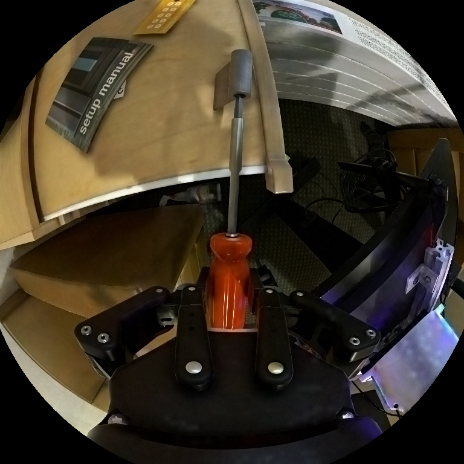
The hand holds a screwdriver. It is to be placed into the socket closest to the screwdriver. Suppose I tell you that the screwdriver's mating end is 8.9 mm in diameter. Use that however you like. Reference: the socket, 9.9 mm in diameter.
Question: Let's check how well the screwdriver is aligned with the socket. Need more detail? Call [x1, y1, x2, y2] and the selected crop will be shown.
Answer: [170, 60, 270, 160]
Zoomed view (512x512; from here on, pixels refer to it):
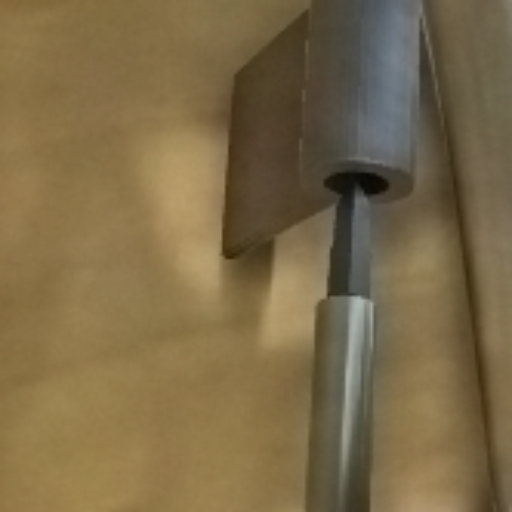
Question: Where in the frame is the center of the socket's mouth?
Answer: (356, 184)
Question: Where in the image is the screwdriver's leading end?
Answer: (354, 186)
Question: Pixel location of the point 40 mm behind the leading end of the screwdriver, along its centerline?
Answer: (340, 426)
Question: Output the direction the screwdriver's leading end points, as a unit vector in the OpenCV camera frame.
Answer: [0.05, -0.98, -0.21]
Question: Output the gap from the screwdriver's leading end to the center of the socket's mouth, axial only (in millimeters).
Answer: 2 mm
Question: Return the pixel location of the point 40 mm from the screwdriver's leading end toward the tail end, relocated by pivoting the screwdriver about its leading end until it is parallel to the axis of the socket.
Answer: (342, 434)
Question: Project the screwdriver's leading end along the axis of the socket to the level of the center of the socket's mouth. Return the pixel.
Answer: (354, 175)
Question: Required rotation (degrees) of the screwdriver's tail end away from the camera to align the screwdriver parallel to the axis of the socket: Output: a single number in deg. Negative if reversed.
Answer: +8.3
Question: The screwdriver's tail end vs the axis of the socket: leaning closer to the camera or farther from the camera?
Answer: closer
